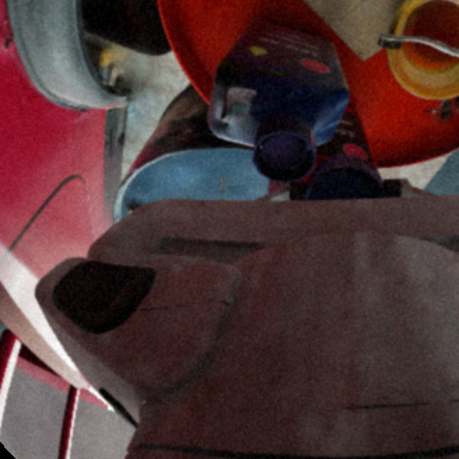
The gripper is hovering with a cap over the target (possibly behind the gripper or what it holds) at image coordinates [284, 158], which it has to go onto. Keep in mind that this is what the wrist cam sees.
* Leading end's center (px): [345, 192]
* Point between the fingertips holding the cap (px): [345, 190]
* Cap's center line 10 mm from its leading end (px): [345, 197]
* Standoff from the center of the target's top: 21.8 mm
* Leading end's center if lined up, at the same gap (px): [282, 180]
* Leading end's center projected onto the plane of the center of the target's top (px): [341, 170]
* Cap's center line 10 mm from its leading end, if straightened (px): [347, 203]
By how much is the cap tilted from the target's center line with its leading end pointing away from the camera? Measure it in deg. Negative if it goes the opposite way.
25
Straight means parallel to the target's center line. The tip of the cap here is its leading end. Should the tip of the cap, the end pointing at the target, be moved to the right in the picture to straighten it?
No
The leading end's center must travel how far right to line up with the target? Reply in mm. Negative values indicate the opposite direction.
-37.7
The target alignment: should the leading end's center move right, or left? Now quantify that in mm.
Left, 37.7 mm
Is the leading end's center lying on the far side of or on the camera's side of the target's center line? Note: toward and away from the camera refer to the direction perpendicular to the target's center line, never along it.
Far side
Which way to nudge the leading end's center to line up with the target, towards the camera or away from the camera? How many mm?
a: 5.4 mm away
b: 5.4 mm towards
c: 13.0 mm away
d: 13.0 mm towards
d
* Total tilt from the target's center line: 26°
